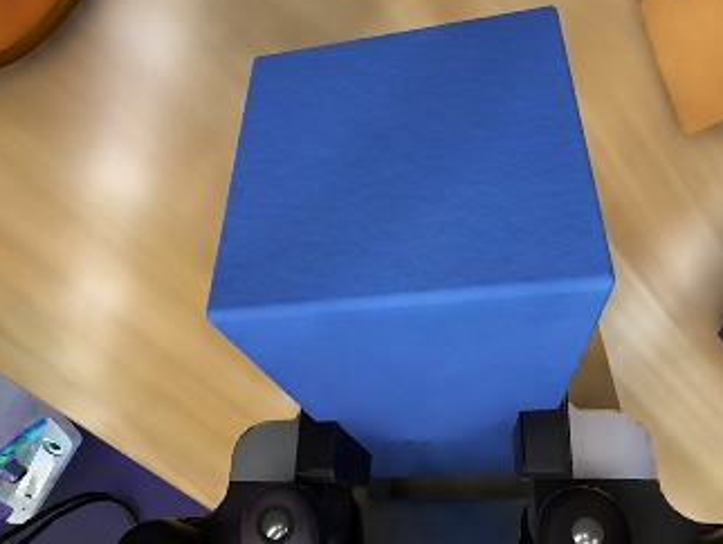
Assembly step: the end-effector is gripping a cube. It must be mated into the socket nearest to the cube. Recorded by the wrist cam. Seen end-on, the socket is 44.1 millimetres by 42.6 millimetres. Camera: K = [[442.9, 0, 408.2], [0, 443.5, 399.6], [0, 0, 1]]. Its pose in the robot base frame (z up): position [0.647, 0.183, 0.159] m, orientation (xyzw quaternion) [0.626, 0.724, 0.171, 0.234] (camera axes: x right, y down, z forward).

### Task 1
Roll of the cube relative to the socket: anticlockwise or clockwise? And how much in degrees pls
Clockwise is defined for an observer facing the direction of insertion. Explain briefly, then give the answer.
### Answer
Across its leading end, its midline runs from (376, 406) to (519, 398)
Matched to the socket, that would run from (376, 404) to (520, 400)
So it's rolled about 2° anticlockwise
Answer: 2° anticlockwise
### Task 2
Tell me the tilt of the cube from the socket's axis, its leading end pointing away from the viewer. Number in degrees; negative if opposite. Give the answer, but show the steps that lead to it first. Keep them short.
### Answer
If it were straight, the cube would be seen about 37° from end-on
It's seen about 21° from end-on
Its back end leans 37 - 21 = 16° toward the viewer, so its leading end points away from the viewer
Answer: 16
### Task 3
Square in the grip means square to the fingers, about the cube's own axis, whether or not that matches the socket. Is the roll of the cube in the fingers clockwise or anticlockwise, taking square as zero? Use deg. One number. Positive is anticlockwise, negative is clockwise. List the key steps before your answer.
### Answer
Across its leading end, its midline runs from (376, 406) to (519, 398)
Square in the fingers, that would run from (376, 404) to (520, 400)
So it's rolled about 2° anticlockwise
Answer: 2
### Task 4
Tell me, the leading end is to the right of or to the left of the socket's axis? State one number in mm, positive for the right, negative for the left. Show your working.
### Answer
Leading end at (446, 402), socket at (453, 421)
Gap along the axis ≈ 5.5 mm
Pushed straight in, it lands at (448, 414)
Its miss has a component of 3.5 px to the left
Scale that way ≈ 3.75 px/mm
Offset = 3.5 / 3.75 = 0.9 mm
Answer: -0.9
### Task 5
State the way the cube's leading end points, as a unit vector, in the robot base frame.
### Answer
[0.79, 0.17, -0.59]
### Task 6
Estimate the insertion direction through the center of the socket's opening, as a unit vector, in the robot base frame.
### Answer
[0.91, 0.22, -0.35]
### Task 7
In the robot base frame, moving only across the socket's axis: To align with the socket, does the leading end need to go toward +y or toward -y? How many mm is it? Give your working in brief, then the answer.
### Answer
Move to the right ≈ 0.9 mm, along [-0.29, 0.95, -0.14]
Move away from the viewer ≈ -2.4 mm, along [-0.30, -0.23, -0.93]
y: 0.9 × 0.95 + -2.4 × -0.23 = 1.4 mm
Answer: 1.4 mm +y
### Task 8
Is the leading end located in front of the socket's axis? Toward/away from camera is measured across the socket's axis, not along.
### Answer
No
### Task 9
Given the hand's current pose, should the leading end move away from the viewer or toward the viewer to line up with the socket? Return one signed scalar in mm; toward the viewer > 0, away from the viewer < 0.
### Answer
2.4
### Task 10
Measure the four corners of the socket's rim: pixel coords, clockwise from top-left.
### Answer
(383, 363), (528, 354), (545, 498), (365, 499)
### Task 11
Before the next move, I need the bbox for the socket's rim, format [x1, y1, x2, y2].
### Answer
[365, 354, 545, 499]
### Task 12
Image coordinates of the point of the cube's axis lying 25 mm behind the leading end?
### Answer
(437, 359)
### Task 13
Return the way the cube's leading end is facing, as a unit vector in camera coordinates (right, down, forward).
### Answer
[0.15, 0.36, 0.92]
